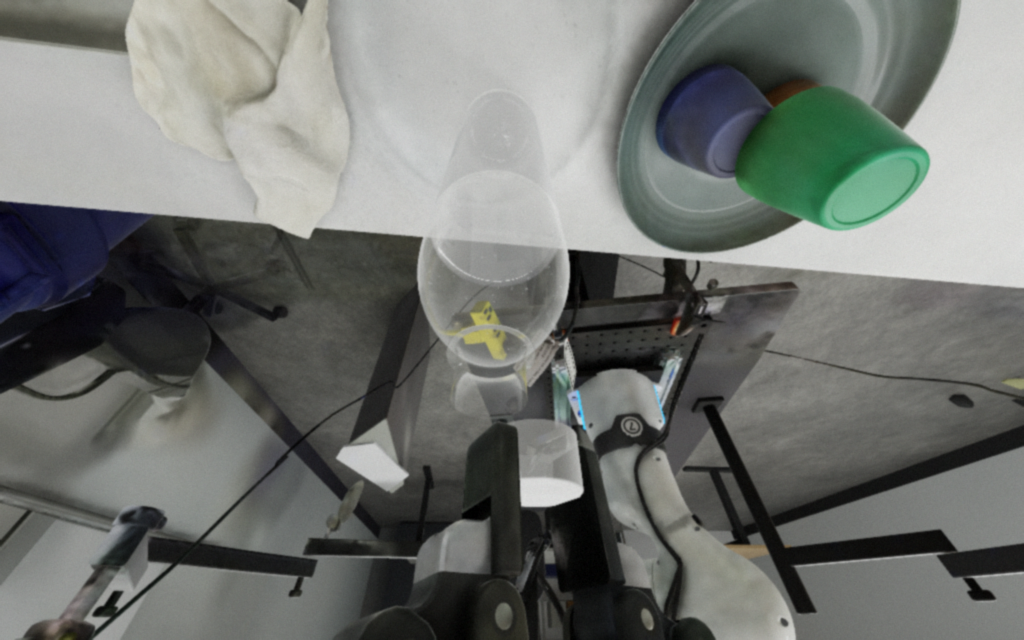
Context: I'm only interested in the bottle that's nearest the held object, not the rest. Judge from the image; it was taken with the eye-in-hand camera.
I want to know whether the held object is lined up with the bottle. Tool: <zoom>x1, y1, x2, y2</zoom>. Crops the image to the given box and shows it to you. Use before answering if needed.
<zoom>400, 250, 660, 510</zoom>
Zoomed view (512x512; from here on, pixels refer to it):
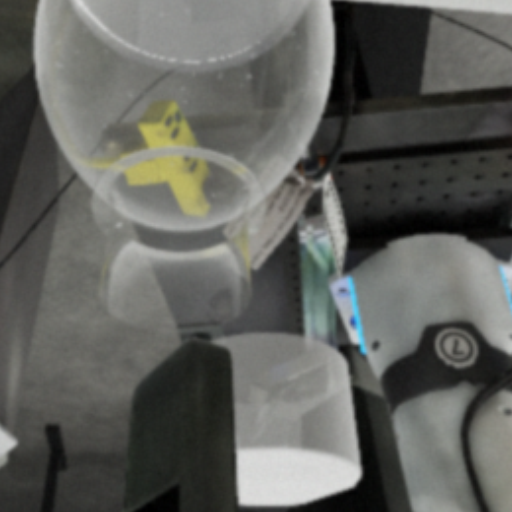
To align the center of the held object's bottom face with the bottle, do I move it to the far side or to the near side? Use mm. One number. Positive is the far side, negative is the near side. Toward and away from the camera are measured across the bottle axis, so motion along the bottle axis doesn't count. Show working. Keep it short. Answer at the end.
Leading end at [264, 372], bottle at [179, 213]
Gap along the axis ≈ 24.4 mm
Pushed straight on, it lands at [256, 255]
Its miss has a component of 42.9 px to the far side
Scale that way ≈ 2.95 px/mm
Offset = 42.9 / 2.95 = 14.5 mm
=> -14.5
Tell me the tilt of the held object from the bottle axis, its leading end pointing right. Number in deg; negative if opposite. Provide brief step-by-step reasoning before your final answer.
Leading end at [264, 372]
10 mm back along its center line: [266, 430]
If it were straight, that would be at [267, 430]
The difference has a component of 1.7 px left
At about 5.97 px/mm, that's 1.7 / 5.97 = 0.3 mm
Its tail end leans asin(0.3 / 10) = 2° that way, so its leading end points right
=> 2
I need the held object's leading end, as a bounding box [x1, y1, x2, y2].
[181, 332, 347, 404]
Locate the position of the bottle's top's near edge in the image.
[173, 154]
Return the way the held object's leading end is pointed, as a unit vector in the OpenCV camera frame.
[0.02, -0.72, 0.70]
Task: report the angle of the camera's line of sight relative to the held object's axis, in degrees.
66 deg
